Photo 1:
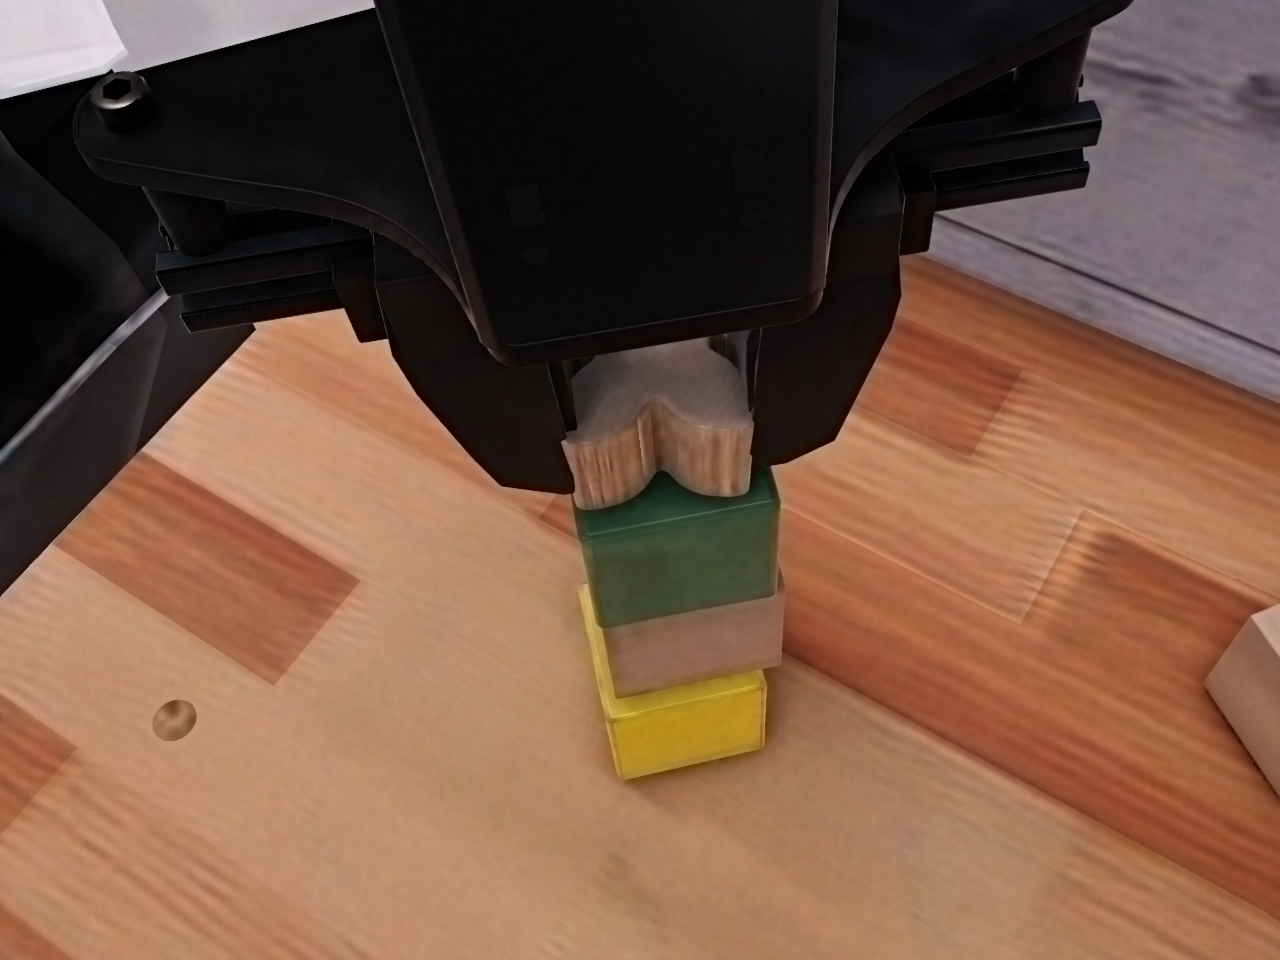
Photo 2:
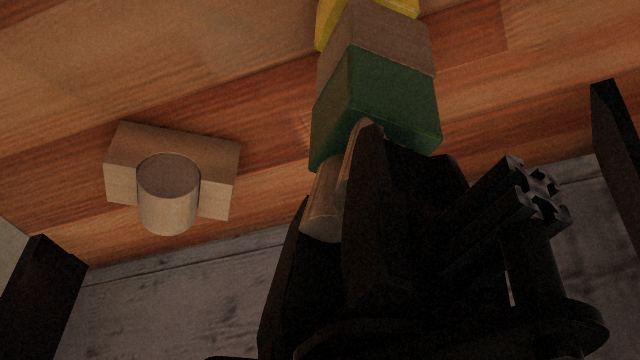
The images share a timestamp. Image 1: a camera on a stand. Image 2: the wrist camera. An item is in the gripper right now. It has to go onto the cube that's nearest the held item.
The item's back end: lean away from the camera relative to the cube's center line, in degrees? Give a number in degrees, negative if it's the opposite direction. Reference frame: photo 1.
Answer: -11.5

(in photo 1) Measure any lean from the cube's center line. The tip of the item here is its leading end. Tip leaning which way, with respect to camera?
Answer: Away from the camera.

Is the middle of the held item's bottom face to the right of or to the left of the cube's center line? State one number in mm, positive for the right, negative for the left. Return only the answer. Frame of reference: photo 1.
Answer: 0

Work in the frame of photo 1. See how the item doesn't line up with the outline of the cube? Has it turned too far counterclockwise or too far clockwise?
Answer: clockwise

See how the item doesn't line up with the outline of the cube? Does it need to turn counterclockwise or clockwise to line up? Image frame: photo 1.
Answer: counterclockwise
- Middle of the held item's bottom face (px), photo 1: (657, 424)
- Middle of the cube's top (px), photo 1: (661, 437)
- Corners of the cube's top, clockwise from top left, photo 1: (548, 376), (737, 341), (783, 503), (579, 542)
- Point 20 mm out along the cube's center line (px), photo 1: (654, 352)
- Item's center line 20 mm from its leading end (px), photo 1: (652, 362)
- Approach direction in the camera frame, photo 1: [0.06, 0.53, 0.84]
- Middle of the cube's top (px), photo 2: (373, 157)
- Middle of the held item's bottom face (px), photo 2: (374, 165)
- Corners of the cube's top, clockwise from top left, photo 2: (349, 104), (446, 140), (393, 200), (306, 172)
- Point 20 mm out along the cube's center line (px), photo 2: (375, 213)
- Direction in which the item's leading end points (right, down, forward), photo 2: [0.21, -0.66, 0.72]
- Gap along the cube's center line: 4 mm
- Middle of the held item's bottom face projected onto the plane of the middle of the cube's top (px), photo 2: (374, 156)
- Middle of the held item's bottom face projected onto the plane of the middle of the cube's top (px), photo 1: (658, 438)

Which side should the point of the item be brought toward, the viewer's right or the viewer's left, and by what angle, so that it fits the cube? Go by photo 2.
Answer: The viewer's left, 9.3°

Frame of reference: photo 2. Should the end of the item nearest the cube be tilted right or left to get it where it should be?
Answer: left

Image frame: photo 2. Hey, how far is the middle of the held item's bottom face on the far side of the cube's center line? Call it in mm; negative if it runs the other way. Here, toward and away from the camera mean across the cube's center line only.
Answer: 0
